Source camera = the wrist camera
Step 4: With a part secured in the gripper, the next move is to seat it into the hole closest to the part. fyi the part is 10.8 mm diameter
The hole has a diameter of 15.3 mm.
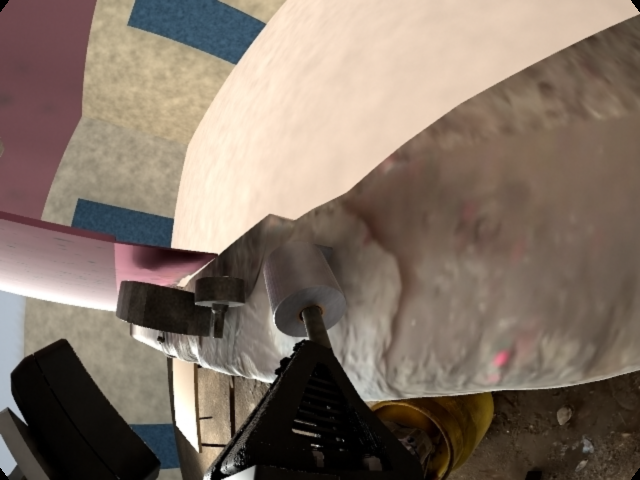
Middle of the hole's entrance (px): (311, 314)
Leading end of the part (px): (310, 311)
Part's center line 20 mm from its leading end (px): (318, 338)
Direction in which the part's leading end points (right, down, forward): [-0.23, -0.56, 0.79]
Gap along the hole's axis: 4 mm
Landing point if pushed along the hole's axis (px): (309, 307)
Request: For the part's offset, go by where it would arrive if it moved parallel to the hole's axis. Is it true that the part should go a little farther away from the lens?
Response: Yes
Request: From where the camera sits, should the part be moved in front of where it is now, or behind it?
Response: behind
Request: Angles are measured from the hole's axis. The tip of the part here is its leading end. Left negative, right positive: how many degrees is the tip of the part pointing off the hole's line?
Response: 3°
